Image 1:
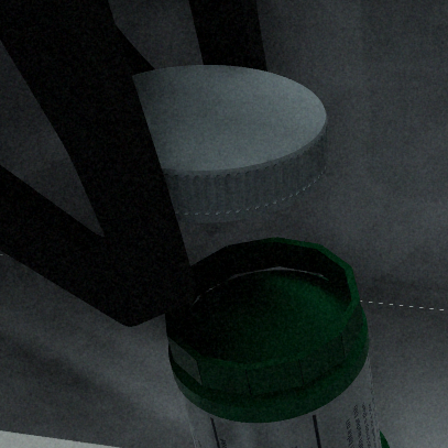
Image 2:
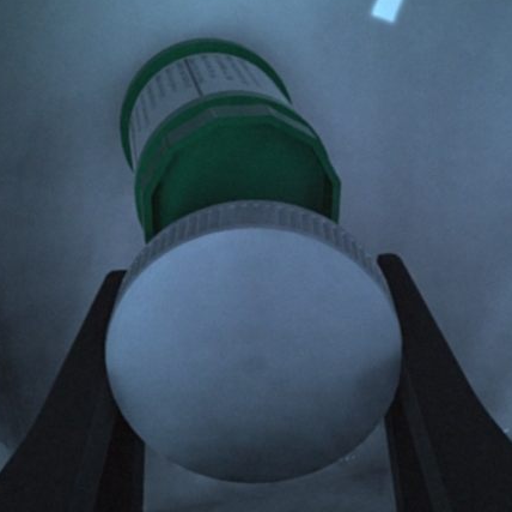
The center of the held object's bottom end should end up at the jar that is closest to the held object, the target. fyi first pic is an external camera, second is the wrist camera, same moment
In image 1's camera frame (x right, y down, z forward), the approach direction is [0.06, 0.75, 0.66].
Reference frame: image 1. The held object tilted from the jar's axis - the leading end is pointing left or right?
Left
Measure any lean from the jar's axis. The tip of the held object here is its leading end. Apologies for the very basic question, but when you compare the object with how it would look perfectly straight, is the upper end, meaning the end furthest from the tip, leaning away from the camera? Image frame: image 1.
Yes
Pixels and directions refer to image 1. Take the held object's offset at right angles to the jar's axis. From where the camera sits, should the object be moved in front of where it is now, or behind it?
in front
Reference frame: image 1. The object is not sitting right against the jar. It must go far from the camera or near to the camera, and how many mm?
Near to the camera, by 6 mm.
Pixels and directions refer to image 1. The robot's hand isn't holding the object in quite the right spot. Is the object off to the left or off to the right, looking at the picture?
It's off to the left.
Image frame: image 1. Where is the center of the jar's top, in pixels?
(261,300)
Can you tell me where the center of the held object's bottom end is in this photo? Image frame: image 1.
(206,162)
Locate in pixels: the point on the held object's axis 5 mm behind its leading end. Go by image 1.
(205,135)
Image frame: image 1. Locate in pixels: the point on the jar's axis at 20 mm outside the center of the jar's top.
(244,212)
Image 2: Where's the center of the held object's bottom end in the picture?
(254,332)
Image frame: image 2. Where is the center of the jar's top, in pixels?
(244,212)
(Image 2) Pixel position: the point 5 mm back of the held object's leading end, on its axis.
(254,350)
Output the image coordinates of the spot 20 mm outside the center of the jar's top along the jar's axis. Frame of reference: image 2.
(266,265)
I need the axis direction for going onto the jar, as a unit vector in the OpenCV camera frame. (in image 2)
[-0.20, -0.44, 0.87]
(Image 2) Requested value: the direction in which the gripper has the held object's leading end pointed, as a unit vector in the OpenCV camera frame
[-0.02, -0.40, 0.92]
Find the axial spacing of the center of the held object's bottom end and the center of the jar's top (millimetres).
27
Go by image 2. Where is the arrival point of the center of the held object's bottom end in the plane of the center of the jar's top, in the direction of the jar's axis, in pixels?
(226,250)
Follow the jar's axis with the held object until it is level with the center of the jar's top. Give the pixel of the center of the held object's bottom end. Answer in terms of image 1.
(232,282)
